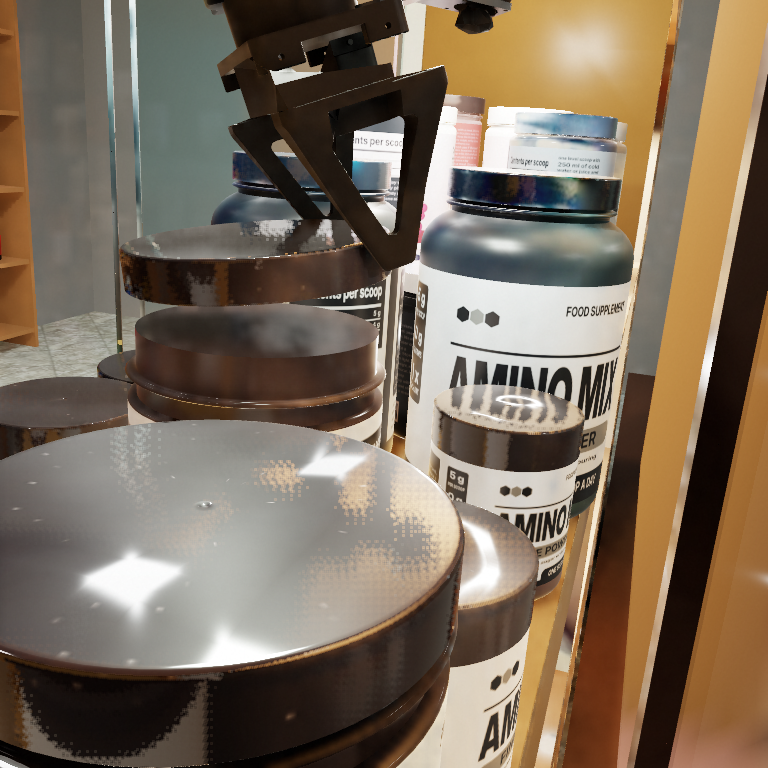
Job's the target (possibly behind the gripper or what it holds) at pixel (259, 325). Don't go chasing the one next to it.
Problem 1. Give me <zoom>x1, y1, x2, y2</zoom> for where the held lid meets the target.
<zoom>20, 20, 470, 470</zoom>
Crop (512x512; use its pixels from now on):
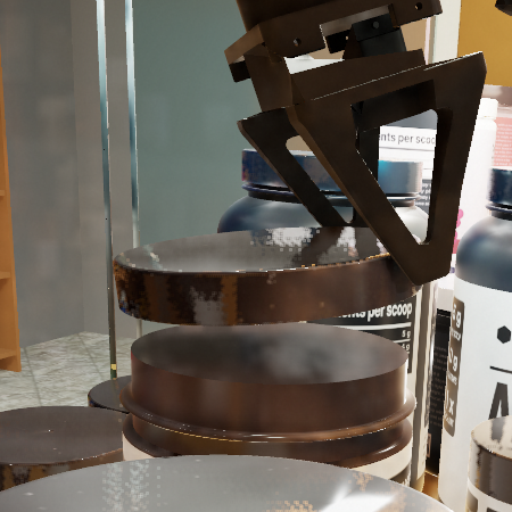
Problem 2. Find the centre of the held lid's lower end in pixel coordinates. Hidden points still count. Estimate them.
[274, 292]
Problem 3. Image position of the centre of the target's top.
[272, 348]
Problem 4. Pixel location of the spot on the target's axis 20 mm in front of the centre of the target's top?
[273, 301]
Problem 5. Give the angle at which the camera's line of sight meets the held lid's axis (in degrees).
80°
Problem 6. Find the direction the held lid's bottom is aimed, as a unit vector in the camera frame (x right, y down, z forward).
[0.04, 0.95, 0.32]
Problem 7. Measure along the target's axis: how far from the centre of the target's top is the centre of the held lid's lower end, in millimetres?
24 mm
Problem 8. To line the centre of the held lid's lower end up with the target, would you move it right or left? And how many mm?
0 mm
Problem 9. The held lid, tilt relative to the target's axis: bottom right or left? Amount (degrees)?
right, 6°
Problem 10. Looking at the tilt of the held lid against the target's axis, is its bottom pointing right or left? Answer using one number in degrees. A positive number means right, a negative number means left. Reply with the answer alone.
+6
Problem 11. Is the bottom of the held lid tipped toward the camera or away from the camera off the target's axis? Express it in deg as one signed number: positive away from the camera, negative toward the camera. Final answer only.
+1
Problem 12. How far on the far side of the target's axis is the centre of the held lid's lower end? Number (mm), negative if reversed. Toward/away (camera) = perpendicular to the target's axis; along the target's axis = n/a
0
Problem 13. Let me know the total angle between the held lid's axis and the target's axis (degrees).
6°
